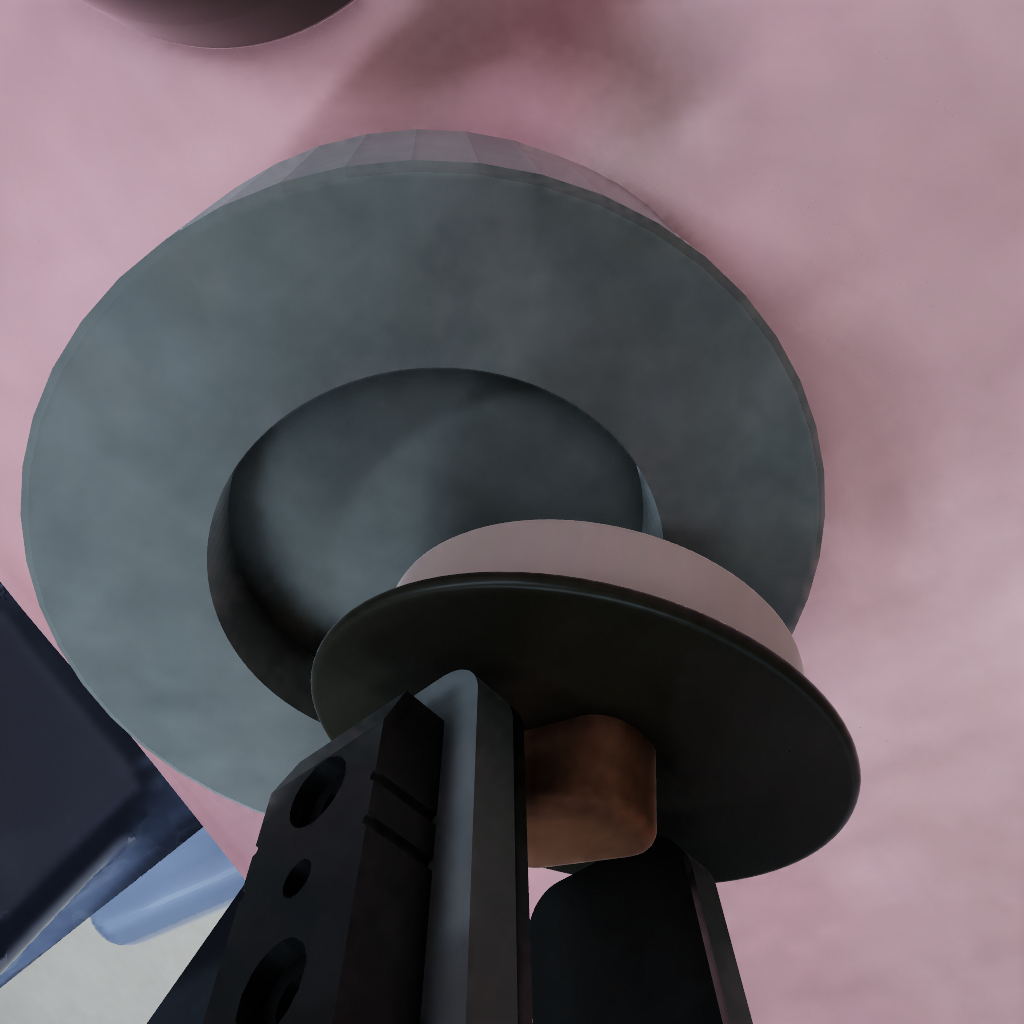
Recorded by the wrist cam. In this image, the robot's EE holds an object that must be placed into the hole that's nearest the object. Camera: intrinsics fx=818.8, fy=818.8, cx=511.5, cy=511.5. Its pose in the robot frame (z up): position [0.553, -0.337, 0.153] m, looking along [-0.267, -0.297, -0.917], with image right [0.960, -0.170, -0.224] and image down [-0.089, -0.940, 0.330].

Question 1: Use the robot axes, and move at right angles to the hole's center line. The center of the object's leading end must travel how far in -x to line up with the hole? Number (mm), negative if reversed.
15.9
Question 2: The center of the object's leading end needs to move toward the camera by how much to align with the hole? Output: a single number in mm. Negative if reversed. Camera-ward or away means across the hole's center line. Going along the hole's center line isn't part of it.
4.3
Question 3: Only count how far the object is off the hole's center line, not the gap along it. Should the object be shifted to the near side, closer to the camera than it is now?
Yes
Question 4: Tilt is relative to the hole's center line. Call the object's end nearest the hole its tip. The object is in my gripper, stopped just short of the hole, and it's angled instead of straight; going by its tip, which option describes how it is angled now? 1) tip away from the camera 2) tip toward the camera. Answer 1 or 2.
2
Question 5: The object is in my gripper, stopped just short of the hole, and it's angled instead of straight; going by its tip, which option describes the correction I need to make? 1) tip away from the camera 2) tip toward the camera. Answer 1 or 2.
1
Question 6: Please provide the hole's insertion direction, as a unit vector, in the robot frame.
[-0.27, 0.22, -0.94]
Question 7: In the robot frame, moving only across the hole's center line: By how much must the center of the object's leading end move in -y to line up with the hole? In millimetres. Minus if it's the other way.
-5.0
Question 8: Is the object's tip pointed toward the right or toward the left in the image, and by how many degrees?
Toward the right, 19°
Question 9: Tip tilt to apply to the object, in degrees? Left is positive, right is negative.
+19°
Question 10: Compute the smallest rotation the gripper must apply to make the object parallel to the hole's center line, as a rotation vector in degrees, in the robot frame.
[-10, 20, 8]
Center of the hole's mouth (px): (441, 583)
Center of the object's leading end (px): (587, 663)
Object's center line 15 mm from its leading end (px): (564, 774)
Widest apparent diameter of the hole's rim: 457 px
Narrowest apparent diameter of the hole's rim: 377 px
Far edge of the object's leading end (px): (604, 768)
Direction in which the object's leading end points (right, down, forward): [0.23, -0.69, 0.69]
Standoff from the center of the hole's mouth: 15.2 mm
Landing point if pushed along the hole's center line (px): (569, 591)
